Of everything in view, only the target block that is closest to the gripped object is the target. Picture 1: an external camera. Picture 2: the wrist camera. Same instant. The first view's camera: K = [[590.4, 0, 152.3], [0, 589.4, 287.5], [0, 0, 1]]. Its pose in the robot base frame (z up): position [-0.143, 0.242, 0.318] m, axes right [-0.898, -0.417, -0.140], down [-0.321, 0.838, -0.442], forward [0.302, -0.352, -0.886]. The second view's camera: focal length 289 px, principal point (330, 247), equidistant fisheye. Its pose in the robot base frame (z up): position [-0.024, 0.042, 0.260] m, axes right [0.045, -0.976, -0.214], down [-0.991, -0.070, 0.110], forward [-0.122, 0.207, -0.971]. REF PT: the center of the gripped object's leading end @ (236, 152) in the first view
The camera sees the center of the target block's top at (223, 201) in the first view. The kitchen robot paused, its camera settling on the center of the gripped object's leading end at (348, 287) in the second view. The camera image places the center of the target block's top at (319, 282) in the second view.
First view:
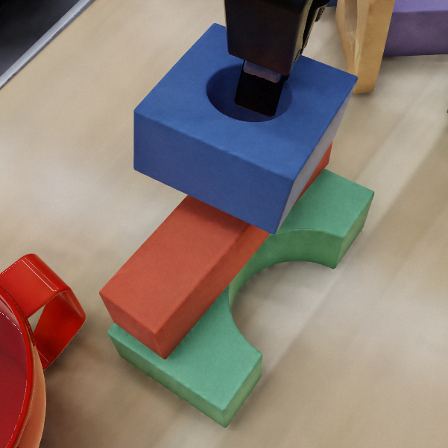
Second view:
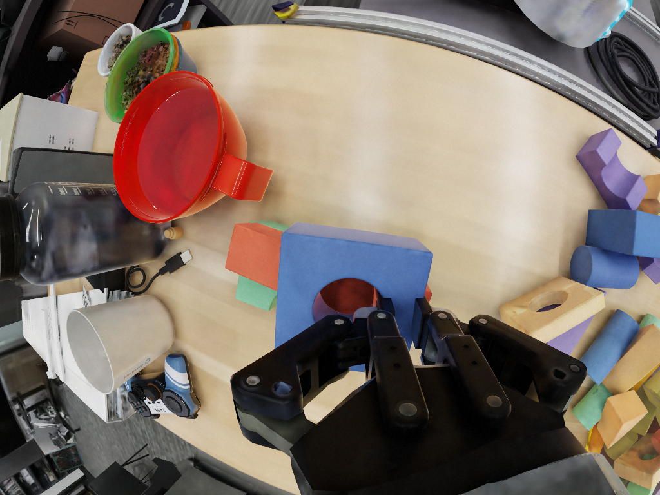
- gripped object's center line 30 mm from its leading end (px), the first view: (247, 104)
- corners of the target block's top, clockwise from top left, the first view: (279, 90), (339, 118), (157, 334), (97, 291)
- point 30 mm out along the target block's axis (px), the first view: (221, 163)
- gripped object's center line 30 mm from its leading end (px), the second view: (348, 307)
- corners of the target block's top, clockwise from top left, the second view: (233, 223), (433, 293), (412, 341), (223, 269)
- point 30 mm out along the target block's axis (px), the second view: (307, 293)
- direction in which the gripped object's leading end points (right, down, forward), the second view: [0.06, -0.24, 0.97]
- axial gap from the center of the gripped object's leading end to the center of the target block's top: 0.0114 m
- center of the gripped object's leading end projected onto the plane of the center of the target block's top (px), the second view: (351, 283)
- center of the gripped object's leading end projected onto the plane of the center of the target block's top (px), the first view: (237, 167)
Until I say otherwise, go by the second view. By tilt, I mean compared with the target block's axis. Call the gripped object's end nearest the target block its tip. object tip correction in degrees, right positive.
9
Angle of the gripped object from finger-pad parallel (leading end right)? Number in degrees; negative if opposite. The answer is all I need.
0
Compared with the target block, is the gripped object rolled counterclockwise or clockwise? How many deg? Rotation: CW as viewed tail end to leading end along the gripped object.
counterclockwise, 9°
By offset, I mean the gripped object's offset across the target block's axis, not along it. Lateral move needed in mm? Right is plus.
-21.8 mm
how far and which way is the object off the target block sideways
21.8 mm right
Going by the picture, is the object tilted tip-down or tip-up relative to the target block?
tip-up
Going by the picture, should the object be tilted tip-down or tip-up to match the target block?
tip-down
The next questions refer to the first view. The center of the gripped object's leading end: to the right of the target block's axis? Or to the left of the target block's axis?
right
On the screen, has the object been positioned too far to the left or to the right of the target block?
It has been positioned too far to the right.
